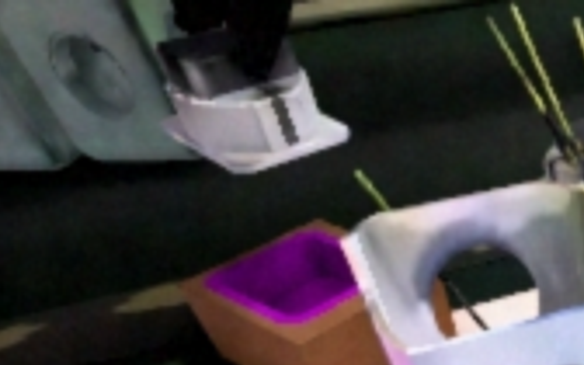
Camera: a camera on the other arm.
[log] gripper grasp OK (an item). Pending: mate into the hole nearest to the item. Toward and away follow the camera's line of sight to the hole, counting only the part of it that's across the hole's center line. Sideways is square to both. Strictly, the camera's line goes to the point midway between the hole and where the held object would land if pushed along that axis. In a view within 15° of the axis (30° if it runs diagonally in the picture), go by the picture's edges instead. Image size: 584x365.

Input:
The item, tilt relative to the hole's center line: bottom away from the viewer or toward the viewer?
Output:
away

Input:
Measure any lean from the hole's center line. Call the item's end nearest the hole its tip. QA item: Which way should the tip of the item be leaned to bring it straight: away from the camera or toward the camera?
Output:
The tip should be leaned 3° toward the camera.

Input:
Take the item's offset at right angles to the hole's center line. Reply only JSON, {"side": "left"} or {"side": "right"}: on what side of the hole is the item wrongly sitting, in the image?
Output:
{"side": "right"}

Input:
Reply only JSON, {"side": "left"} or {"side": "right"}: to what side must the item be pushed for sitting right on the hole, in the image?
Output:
{"side": "left"}

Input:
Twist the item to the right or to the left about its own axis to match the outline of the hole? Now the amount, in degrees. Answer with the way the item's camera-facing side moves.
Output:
right, 4 degrees

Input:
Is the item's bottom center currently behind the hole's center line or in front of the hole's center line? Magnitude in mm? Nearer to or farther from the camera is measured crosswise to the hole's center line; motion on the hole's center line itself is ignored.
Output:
Hard to tell from this view: probably between 2.0 mm behind and 15.0 mm behind. I'd look again from closer, or from another side.

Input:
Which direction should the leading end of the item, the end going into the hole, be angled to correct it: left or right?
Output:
right

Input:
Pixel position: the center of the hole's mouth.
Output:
(301, 274)

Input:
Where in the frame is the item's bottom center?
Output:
(260, 137)

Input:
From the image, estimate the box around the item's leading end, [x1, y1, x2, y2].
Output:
[158, 97, 358, 182]

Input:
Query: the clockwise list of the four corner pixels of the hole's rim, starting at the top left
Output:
(213, 280), (308, 235), (388, 268), (293, 319)

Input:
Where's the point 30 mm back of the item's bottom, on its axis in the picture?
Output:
(215, 24)

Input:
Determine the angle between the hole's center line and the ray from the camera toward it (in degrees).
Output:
68 degrees

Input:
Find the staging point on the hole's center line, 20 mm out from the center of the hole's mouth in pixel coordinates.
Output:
(276, 220)

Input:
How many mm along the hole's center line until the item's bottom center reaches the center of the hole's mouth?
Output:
44.0 mm

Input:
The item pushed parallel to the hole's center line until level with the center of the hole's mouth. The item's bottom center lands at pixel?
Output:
(317, 266)
